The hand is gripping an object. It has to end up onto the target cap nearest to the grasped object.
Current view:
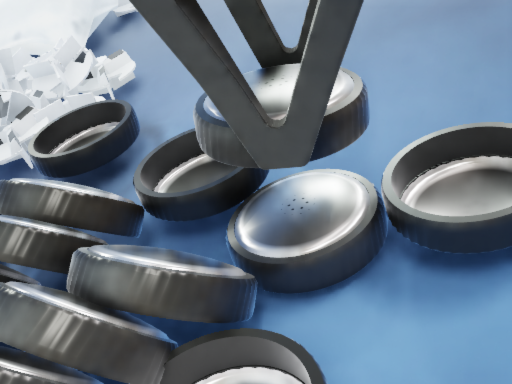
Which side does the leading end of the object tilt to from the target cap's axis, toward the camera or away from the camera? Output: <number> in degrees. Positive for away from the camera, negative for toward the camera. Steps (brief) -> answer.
Leading end at [283, 128]
10 mm back along its center line: [279, 100]
If it were straight, that would be at [275, 102]
The difference has a component of 0.5 px away from the camera
At about 1.26 px/mm, that's 0.5 / 1.26 = 0.4 mm
Its top leans asin(0.4 / 10) = 2° that way, so its leading end points toward the camera
Final answer: -2
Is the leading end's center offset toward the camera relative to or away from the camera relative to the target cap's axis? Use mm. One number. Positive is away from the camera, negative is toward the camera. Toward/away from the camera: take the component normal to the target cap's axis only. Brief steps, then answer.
Leading end at [283, 128], target cap at [297, 203]
Gap along the axis ≈ 27.7 mm
Pushed straight on, it lands at [304, 195]
Its miss has a component of 6.1 px away from the camera
Scale that way ≈ 1.53 px/mm
Offset = 6.1 / 1.53 = 4.0 mm
Final answer: 4.0
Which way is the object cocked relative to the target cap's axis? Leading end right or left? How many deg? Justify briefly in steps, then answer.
Leading end at [283, 128]
10 mm back along its center line: [279, 100]
If it were straight, that would be at [275, 102]
The difference has a component of 4.5 px right
At about 3.07 px/mm, that's 4.5 / 3.07 = 1.5 mm
Its top leans asin(1.5 / 10) = 9° that way, so its leading end points left
Final answer: Left, 9 degrees
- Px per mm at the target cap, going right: 2.9
